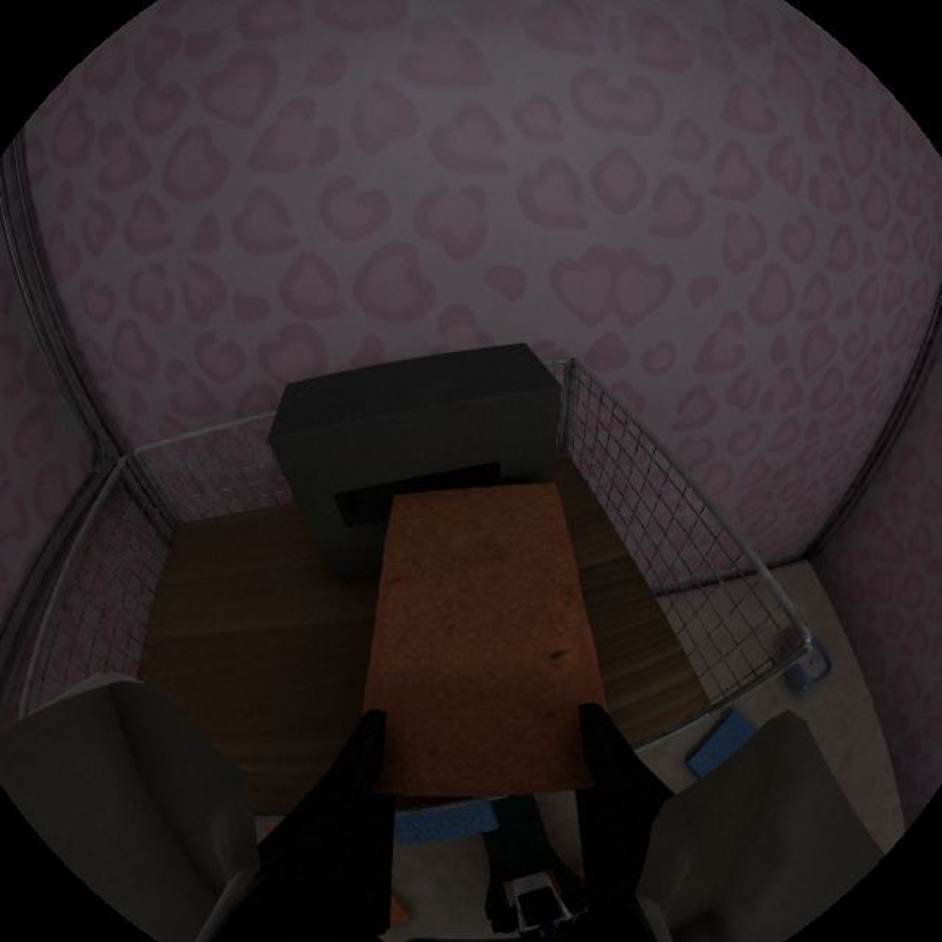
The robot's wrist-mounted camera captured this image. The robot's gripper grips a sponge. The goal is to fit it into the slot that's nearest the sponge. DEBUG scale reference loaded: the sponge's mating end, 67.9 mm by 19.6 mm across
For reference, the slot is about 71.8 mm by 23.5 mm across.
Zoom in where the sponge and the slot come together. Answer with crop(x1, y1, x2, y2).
crop(200, 350, 740, 890)
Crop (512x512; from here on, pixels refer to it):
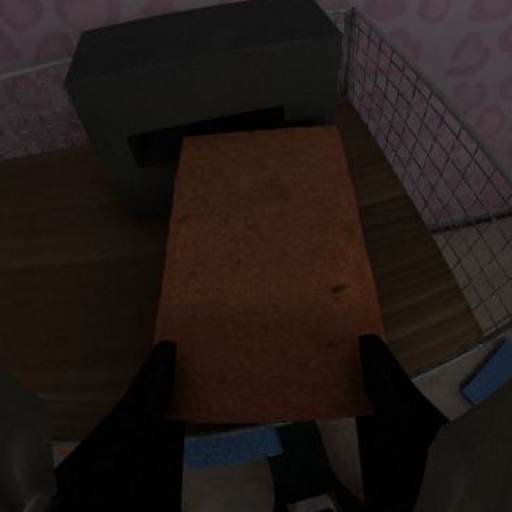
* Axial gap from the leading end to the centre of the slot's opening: 7.5 mm
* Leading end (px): [260, 142]
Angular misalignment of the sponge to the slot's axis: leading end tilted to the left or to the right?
Right
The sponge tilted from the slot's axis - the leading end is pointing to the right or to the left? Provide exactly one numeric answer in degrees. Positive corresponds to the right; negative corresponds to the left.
11
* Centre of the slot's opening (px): [208, 139]
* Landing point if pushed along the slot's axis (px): [256, 131]
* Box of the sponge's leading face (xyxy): [189, 122, 334, 158]
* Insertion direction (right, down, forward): [-0.21, -0.64, 0.73]
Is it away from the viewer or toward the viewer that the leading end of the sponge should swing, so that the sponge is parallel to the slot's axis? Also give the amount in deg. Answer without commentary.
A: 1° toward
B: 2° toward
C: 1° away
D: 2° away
B
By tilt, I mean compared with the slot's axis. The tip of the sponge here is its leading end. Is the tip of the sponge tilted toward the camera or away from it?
away
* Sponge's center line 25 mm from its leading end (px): [261, 186]
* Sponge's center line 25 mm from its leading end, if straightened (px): [274, 185]
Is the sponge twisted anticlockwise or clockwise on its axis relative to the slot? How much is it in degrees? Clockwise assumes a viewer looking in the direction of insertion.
1° anticlockwise
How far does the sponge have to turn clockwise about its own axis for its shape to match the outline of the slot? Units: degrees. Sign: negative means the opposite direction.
1
